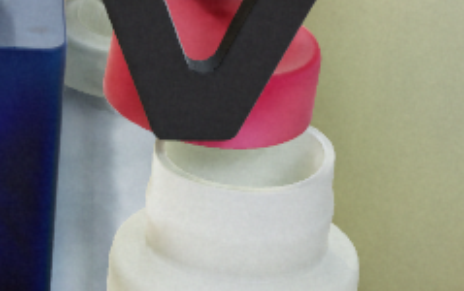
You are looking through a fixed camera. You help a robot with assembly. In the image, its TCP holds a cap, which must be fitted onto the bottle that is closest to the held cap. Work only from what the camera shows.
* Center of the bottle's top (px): (244, 148)
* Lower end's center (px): (207, 100)
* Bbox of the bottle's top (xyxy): [152, 107, 336, 191]
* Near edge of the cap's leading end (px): (203, 147)
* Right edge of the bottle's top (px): (337, 156)
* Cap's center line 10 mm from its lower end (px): (216, 51)
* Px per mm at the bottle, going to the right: 5.6
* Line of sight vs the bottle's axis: 63 degrees
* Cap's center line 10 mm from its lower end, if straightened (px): (211, 51)
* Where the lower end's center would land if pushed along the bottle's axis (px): (206, 118)
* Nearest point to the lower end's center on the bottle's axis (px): (246, 131)

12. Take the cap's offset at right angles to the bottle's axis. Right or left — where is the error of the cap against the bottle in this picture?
Left

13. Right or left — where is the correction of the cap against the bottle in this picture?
Right

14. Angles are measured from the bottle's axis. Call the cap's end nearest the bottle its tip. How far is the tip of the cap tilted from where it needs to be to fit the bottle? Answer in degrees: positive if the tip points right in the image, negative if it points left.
-5°

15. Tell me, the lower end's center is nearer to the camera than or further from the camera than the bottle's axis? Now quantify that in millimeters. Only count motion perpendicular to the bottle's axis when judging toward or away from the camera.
Further, 11 mm

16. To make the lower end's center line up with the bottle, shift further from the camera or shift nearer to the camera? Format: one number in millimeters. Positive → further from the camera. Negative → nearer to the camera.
-11

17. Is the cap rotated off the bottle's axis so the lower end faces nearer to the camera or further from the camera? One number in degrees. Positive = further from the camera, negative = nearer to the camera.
-1
